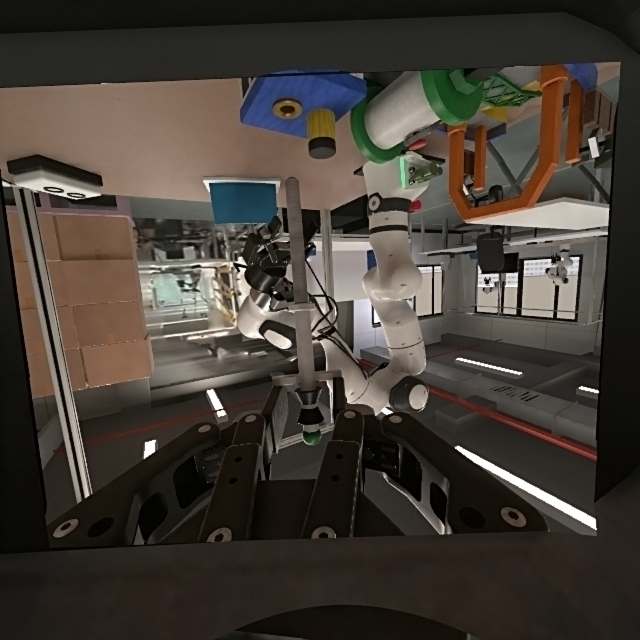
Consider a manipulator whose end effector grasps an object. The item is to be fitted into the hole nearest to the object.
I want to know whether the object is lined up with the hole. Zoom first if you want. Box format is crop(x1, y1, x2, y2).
crop(180, 80, 340, 240)
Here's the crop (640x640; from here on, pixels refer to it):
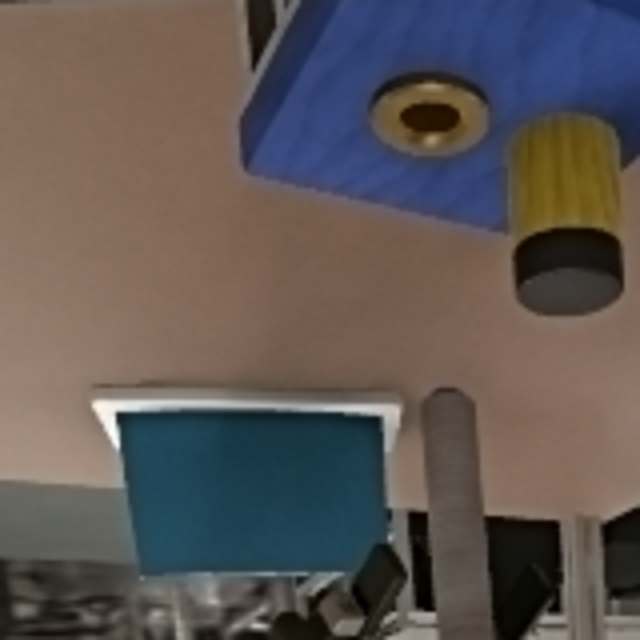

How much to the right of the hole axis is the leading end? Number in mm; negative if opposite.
-0.3

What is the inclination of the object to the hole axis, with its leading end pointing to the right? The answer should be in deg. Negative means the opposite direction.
-1

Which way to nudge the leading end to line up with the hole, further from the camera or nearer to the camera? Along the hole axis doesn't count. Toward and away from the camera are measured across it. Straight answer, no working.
Further

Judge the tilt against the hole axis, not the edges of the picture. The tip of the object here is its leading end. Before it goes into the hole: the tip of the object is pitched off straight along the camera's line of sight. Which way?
Away from the lens
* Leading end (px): [446, 394]
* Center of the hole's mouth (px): [430, 124]
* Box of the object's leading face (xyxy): [420, 381, 472, 407]
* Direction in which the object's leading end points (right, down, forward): [-0.08, -1.00, 0.00]
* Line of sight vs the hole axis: 62 deg
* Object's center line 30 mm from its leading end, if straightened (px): [460, 610]
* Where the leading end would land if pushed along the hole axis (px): [427, 107]
